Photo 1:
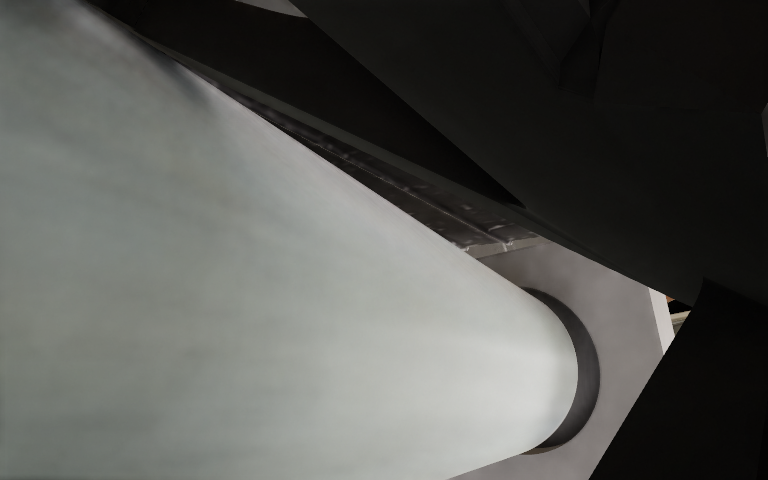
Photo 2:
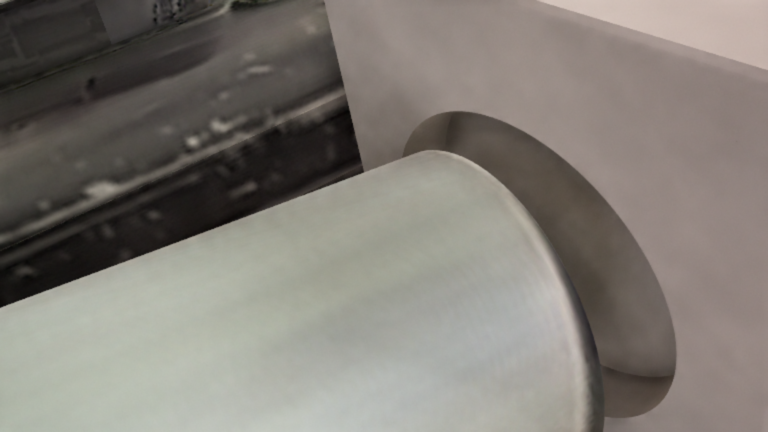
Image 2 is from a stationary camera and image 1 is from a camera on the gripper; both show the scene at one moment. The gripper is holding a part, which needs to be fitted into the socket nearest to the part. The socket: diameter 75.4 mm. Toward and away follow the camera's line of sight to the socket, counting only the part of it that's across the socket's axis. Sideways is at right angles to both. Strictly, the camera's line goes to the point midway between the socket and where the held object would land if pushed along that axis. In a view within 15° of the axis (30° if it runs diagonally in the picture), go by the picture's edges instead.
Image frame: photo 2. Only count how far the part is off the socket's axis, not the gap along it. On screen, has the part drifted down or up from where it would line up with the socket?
Down

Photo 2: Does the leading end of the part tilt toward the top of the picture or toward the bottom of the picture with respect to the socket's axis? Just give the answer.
down

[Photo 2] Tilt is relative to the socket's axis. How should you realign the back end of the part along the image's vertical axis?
Tilt it down

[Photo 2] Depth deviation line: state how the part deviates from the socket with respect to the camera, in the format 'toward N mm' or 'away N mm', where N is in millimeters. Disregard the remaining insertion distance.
away 6 mm
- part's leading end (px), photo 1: (490, 368)
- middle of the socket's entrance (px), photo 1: (514, 369)
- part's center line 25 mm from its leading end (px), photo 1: (473, 366)
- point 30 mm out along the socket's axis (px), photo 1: (486, 376)
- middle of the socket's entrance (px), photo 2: (519, 271)
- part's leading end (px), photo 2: (477, 318)
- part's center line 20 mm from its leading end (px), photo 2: (399, 357)
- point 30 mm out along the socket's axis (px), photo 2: (415, 356)
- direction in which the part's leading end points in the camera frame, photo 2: [0.84, -0.34, 0.43]
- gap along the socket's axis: 11 mm
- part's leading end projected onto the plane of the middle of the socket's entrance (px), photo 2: (514, 287)
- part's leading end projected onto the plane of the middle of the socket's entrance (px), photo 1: (500, 366)

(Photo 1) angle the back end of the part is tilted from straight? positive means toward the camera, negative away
+10°
